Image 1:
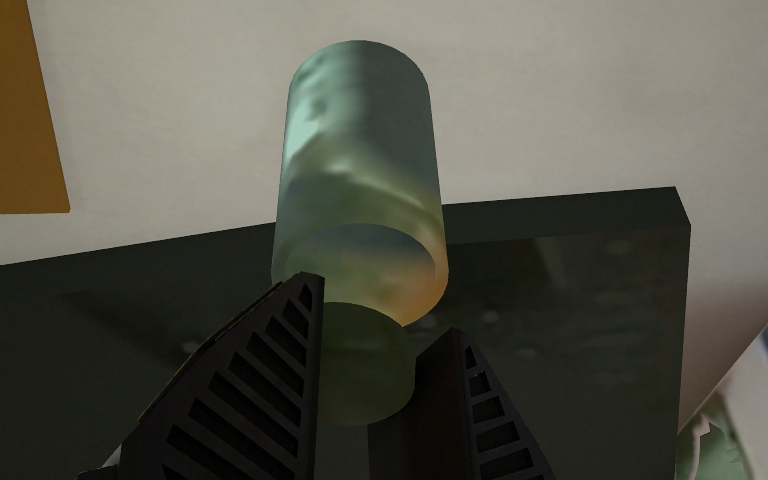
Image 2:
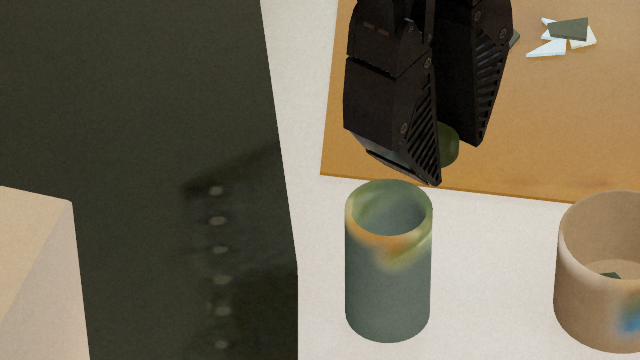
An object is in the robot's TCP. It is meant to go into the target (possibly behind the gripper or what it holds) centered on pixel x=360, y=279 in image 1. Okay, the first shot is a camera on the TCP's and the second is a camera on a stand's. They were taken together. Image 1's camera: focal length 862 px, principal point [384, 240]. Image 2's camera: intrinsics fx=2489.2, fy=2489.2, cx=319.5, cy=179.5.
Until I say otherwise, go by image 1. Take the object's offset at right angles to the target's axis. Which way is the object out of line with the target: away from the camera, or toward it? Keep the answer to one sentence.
It is out of line toward the camera.
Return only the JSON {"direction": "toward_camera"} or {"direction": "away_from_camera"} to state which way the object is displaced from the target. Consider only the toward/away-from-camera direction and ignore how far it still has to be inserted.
{"direction": "toward_camera"}
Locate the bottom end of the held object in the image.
[341, 351]
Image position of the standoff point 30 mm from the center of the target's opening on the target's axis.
[360, 395]
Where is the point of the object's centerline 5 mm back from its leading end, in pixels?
[338, 374]
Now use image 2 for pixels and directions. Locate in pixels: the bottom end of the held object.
[427, 151]
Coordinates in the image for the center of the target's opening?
[388, 208]
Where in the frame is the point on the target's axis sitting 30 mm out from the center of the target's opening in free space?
[389, 158]
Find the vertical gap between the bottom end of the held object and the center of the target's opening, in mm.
32
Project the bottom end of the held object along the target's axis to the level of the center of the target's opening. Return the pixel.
[426, 205]
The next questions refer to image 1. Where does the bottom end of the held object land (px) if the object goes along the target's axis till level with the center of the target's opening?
[343, 224]
